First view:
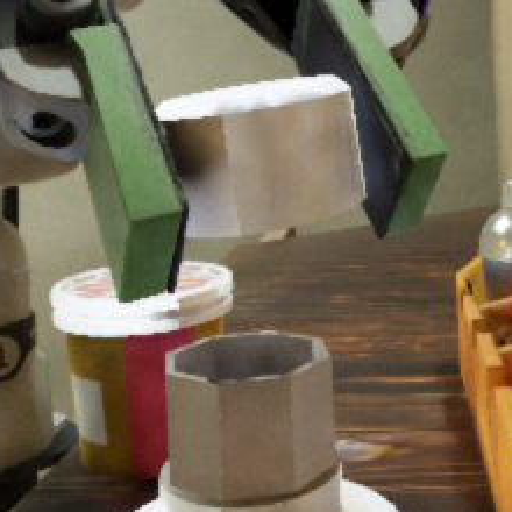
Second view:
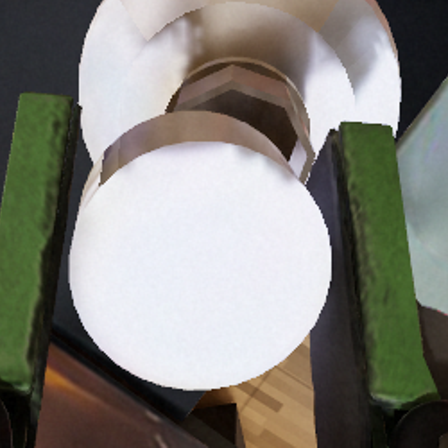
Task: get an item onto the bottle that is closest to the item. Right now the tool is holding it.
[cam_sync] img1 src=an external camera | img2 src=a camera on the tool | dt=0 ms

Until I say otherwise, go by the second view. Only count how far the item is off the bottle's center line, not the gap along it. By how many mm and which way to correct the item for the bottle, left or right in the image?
6.0 mm right
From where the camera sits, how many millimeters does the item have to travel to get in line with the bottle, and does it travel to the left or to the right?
6.0 mm, to the right
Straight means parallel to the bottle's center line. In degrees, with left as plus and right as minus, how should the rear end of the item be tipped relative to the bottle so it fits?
+7°
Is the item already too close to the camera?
No
